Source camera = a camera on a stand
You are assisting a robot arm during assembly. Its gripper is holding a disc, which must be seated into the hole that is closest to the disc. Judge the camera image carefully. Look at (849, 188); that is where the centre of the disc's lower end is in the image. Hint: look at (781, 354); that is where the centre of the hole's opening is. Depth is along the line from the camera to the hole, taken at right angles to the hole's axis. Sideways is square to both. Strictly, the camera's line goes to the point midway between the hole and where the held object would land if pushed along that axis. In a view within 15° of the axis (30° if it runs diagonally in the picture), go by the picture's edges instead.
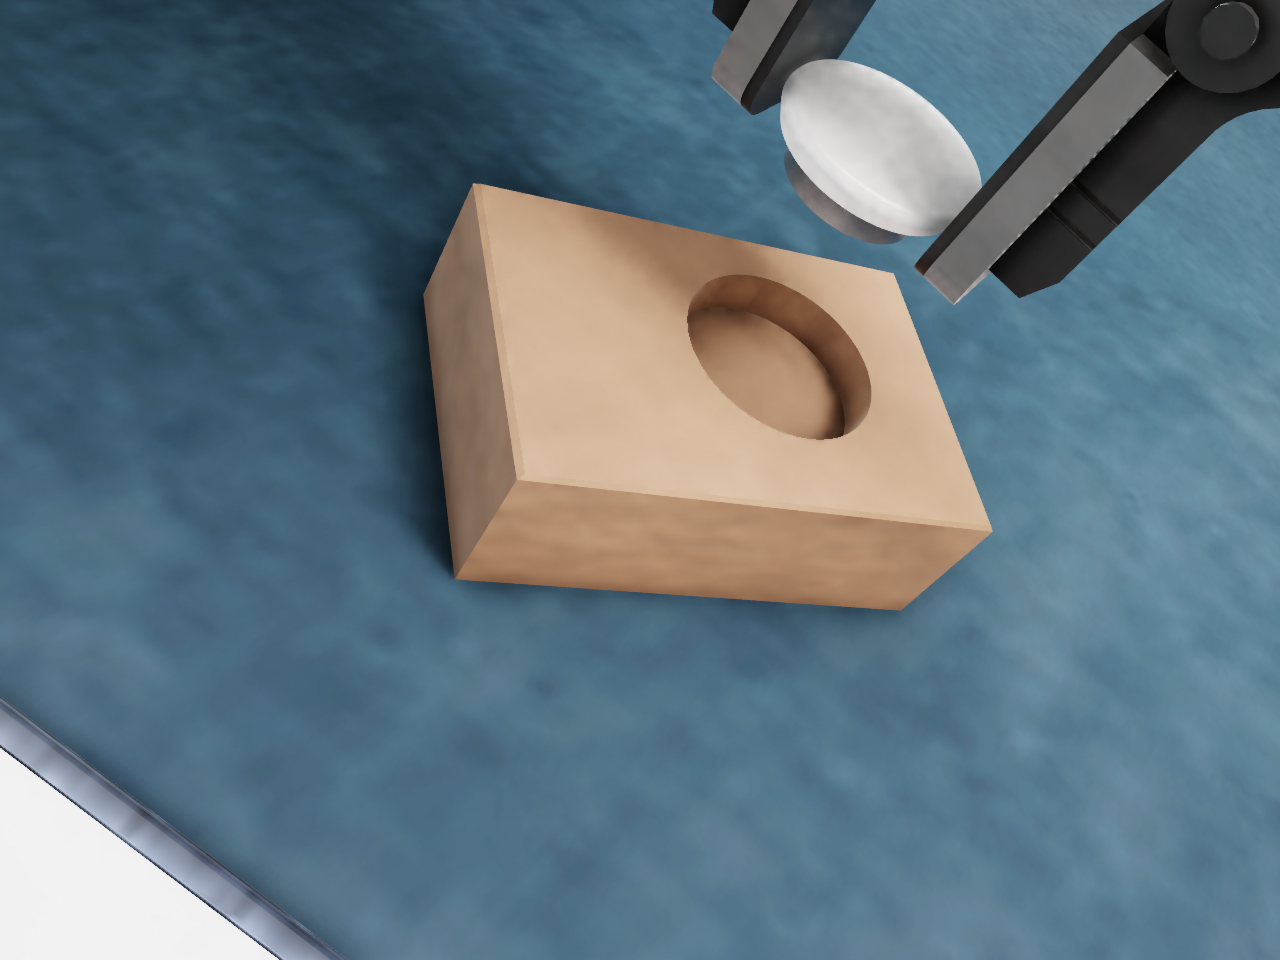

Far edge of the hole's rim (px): (817, 304)
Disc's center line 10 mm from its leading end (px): (892, 130)
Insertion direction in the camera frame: [-0.42, 0.56, 0.72]
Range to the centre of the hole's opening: 18.1 cm
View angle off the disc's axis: 60°
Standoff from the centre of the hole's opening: 25.2 mm
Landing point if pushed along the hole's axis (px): (754, 316)
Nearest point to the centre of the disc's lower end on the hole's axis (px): (880, 228)

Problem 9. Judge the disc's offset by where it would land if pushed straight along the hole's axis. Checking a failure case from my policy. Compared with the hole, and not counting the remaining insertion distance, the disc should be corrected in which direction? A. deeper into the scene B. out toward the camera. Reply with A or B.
B

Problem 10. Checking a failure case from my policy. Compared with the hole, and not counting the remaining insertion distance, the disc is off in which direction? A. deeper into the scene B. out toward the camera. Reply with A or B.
A
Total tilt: 1°
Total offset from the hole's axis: 7.0 mm
